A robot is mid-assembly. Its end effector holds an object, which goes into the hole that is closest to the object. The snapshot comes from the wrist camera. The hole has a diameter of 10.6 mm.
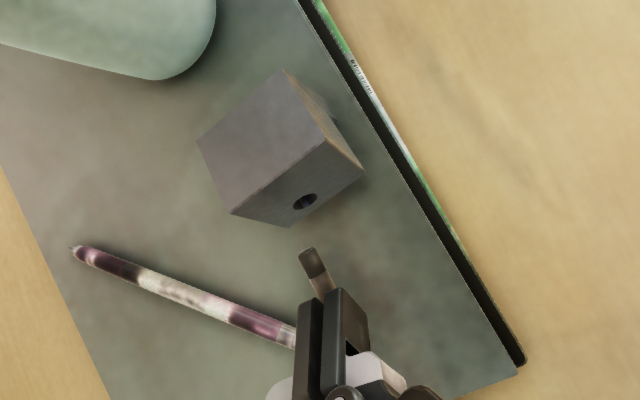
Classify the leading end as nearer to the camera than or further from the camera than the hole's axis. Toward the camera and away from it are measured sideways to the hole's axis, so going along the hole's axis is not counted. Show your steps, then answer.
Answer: Leading end at (305, 250), hole at (305, 201)
Gap along the axis ≈ 15.2 mm
Pushed straight in, it lands at (288, 218)
Its miss has a component of 6.5 px further from the camera
Scale that way ≈ 1.01 px/mm
Offset = 6.5 / 1.01 = 6.4 mm
Answer: Further
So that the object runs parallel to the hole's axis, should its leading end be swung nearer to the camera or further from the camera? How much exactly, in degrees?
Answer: Further, 25°
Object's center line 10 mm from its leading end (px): (317, 273)
